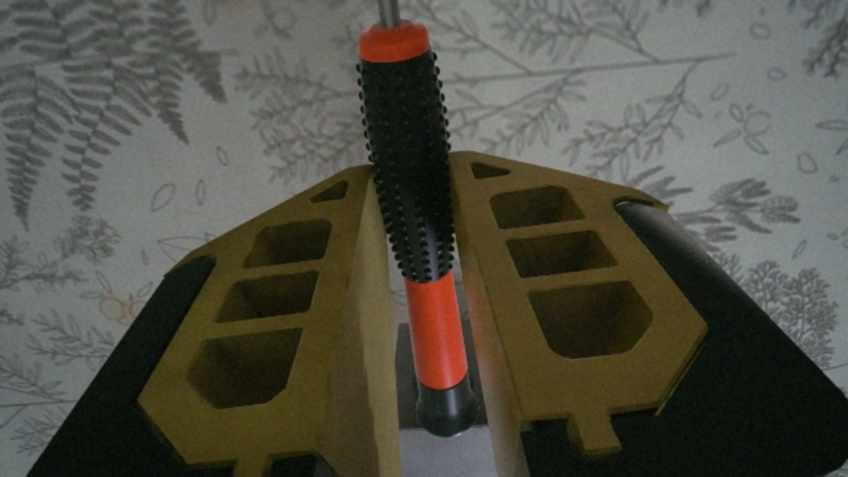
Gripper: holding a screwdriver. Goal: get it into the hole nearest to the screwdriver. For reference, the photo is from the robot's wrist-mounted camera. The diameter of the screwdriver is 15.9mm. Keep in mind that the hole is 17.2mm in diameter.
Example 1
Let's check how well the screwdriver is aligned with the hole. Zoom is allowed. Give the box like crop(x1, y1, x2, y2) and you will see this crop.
crop(330, 137, 670, 477)
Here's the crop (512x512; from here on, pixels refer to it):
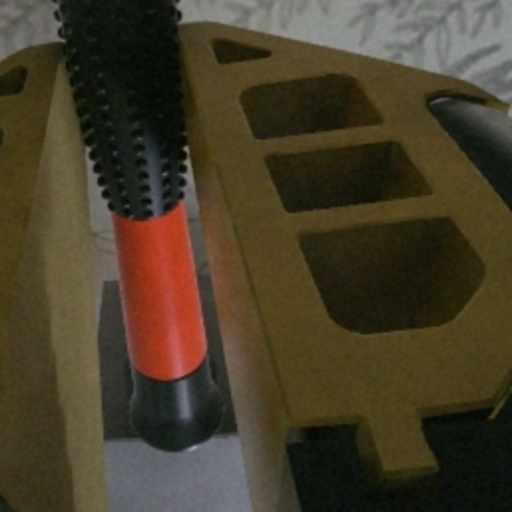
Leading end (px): [177, 414]
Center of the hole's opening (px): [169, 372]
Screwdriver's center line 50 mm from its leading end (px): [143, 185]
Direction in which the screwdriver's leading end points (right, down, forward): [0.11, 0.79, 0.60]
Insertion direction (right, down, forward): [0.13, 0.82, 0.55]
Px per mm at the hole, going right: 5.6
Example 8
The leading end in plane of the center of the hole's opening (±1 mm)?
Yes
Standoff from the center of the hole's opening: 0.5 mm
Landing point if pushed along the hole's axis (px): [177, 416]
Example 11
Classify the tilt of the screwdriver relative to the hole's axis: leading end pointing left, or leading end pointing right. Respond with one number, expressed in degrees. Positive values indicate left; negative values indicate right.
0
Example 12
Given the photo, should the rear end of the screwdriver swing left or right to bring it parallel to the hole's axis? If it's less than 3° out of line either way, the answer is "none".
none
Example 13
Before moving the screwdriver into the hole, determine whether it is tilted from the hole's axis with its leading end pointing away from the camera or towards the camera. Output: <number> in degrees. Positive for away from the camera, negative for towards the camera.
3
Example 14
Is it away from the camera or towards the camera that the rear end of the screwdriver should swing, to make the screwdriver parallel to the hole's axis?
Away
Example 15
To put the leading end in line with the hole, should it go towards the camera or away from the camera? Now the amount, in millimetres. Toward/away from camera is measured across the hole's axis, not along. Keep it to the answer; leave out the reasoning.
Away, 9.6 mm
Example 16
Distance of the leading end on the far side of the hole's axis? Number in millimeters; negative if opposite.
-9.6
